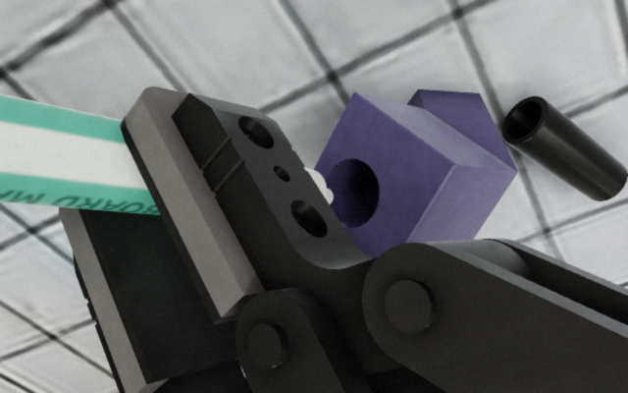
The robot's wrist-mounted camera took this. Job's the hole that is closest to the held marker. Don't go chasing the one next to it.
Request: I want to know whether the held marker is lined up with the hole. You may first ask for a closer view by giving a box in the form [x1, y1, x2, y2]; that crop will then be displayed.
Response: [250, 120, 410, 280]
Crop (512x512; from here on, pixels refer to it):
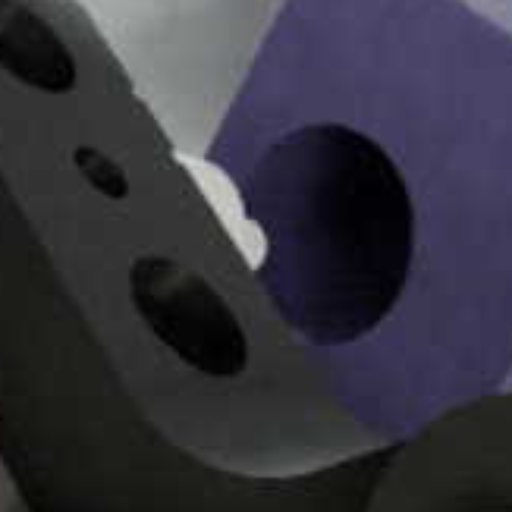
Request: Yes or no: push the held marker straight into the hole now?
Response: No. Tilt the held marker's rear end 4 deg toward the bottom of the picture, pivoting on its leading end. Move the held marker 4 mm nearer to the camera. Then slide it straight in.
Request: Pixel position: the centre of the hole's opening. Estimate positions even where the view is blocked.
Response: [320, 234]
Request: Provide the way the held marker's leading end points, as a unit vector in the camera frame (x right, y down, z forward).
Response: [0.63, 0.09, 0.77]
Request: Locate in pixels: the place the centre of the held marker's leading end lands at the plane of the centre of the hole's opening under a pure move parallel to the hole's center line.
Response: [279, 249]
